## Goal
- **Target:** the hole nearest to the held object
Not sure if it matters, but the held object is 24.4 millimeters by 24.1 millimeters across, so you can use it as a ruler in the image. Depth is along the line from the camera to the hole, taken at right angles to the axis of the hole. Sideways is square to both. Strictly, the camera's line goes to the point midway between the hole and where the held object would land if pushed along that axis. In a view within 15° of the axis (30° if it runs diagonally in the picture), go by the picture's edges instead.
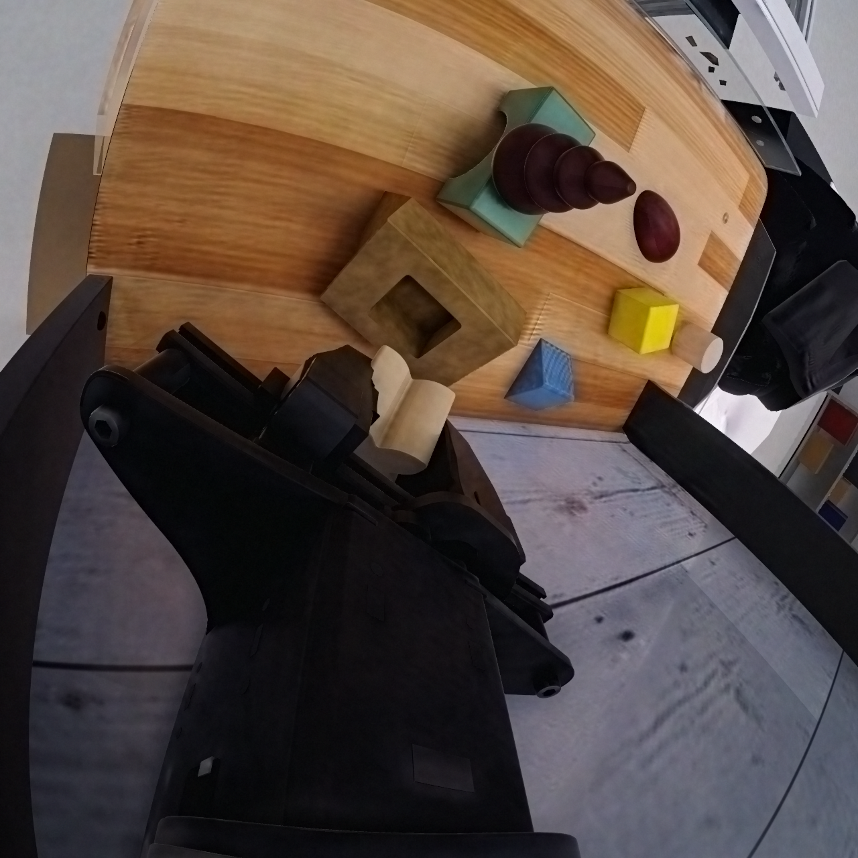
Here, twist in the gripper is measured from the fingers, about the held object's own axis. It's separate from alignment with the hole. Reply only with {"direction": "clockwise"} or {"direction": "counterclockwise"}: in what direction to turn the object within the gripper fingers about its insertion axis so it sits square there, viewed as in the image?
{"direction": "clockwise"}
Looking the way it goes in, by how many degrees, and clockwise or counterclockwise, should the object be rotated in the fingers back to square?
It should be rotated 9° clockwise back to square.
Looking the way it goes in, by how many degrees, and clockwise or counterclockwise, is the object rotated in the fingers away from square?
It's rotated 9° counterclockwise away from square.
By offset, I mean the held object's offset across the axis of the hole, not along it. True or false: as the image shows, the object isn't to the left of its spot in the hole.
True
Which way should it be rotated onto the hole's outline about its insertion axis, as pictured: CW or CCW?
CW
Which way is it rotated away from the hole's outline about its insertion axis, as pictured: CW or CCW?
CCW
